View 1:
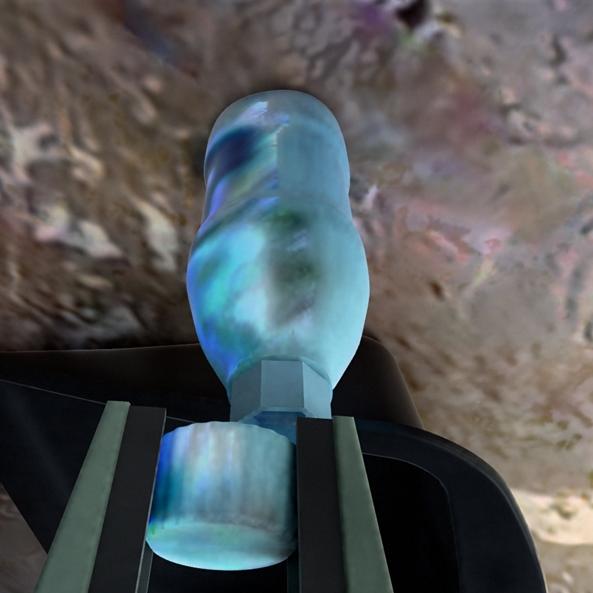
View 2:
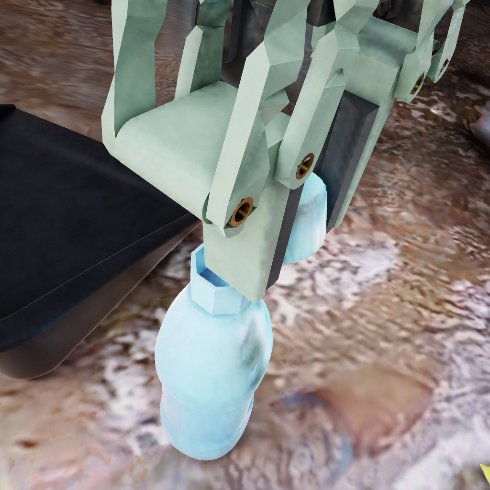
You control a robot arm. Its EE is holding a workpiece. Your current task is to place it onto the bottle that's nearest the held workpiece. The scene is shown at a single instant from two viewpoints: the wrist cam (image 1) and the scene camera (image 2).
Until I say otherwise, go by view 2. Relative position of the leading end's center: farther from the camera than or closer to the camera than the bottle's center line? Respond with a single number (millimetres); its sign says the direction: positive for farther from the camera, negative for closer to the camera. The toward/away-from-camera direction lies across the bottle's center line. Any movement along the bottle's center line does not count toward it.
4.4
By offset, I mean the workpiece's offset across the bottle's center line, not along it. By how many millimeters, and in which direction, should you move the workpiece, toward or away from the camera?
4.4 mm toward the camera
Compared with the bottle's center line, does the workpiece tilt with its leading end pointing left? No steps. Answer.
no
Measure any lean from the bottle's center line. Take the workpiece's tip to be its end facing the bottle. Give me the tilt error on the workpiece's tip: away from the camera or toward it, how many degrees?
Toward the camera, 7.8°
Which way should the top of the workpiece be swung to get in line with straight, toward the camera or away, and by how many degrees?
Toward the camera, 7.8°
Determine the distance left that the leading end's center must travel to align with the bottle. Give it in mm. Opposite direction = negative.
16.9
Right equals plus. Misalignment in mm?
16.9 mm
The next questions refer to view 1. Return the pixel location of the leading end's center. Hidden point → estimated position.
[228, 455]
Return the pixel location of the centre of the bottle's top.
[279, 442]
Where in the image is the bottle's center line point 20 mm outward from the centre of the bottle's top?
[279, 512]
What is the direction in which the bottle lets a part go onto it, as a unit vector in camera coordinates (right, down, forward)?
[-0.02, -0.61, 0.80]
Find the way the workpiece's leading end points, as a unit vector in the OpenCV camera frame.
[0.01, -0.79, 0.62]
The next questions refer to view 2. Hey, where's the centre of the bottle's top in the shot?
[225, 262]
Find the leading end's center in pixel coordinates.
[279, 235]
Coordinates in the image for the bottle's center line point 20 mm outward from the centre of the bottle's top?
[231, 224]
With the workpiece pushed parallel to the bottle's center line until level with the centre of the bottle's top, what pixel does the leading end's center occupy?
[271, 262]
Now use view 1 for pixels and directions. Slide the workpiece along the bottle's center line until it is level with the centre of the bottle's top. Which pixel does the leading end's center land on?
[231, 404]
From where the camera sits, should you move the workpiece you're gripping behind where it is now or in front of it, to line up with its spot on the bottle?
Behind
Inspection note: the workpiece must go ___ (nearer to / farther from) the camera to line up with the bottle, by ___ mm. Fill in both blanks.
Farther from, 12.9 mm
